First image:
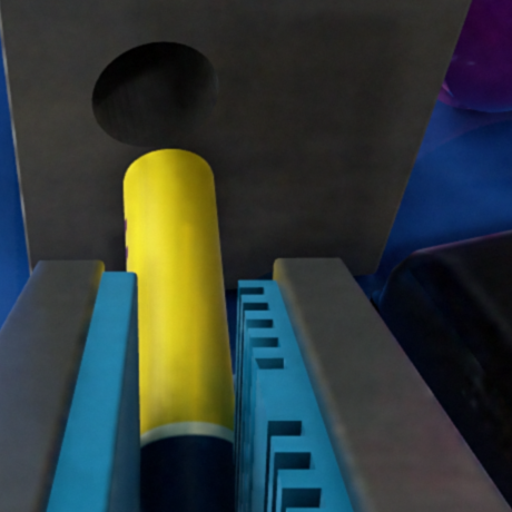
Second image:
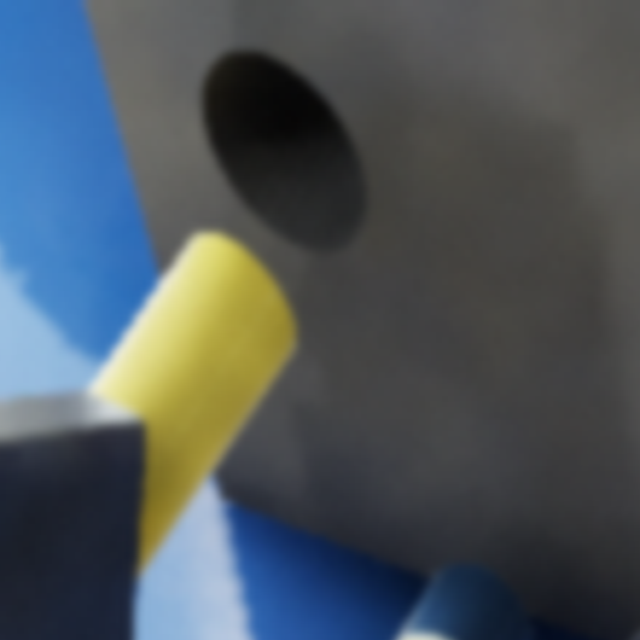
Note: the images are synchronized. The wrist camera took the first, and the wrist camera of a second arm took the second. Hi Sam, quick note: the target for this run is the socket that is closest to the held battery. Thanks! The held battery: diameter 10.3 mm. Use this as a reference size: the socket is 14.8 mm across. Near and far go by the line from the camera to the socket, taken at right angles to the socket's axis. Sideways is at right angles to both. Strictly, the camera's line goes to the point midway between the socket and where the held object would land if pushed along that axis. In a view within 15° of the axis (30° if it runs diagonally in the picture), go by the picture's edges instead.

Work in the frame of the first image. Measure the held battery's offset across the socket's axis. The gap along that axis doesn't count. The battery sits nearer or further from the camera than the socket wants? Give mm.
Further, 4.0 mm.
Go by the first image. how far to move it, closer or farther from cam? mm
closer, 4.0 mm
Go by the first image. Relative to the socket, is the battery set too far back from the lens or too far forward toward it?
Too far back from the lens, 4.0 mm.
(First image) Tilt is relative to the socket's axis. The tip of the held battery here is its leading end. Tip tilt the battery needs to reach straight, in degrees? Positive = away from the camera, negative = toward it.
+3°
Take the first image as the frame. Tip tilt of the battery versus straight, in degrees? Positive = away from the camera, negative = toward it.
-3°
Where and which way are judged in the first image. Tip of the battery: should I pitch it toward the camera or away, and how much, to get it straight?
Away, 3°
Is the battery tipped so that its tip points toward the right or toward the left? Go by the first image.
Its tip points toward the right.
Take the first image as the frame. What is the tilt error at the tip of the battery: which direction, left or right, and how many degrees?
Right, 7°
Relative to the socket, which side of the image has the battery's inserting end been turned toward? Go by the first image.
Right
